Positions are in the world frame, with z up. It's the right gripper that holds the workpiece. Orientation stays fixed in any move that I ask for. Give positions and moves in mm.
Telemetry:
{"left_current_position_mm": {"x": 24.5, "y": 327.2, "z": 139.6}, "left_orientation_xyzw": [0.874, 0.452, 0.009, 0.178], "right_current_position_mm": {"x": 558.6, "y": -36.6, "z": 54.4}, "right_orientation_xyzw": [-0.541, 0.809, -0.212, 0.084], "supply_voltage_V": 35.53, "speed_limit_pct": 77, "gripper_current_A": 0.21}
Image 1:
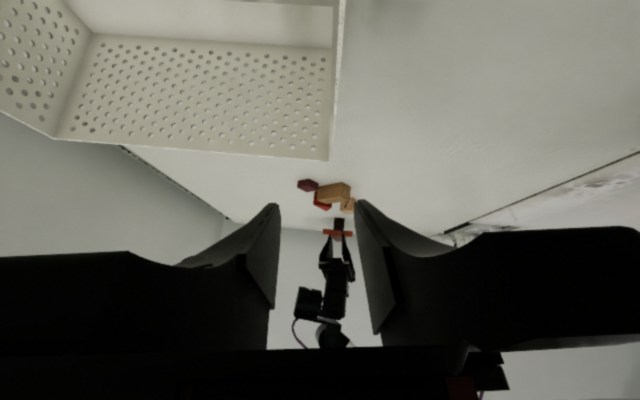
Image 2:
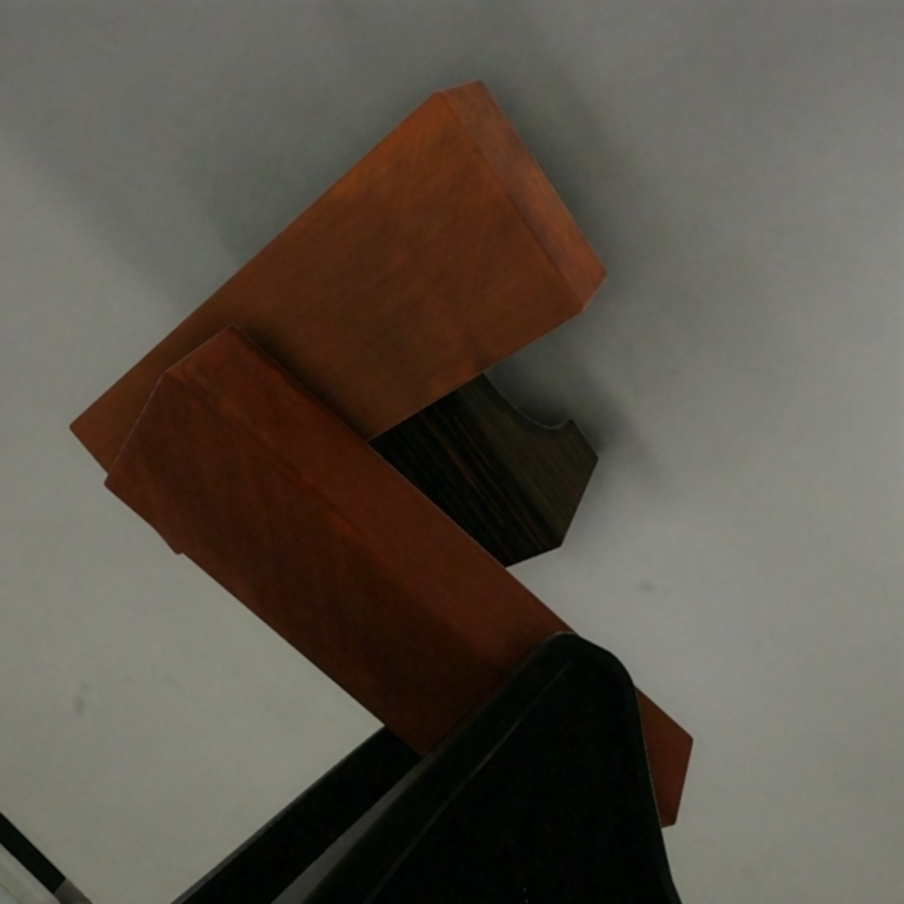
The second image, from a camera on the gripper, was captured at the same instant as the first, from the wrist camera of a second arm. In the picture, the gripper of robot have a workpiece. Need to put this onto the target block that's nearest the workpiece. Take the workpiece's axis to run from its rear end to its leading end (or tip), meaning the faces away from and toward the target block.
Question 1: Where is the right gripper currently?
{"x": 558.6, "y": -36.6, "z": 54.4}
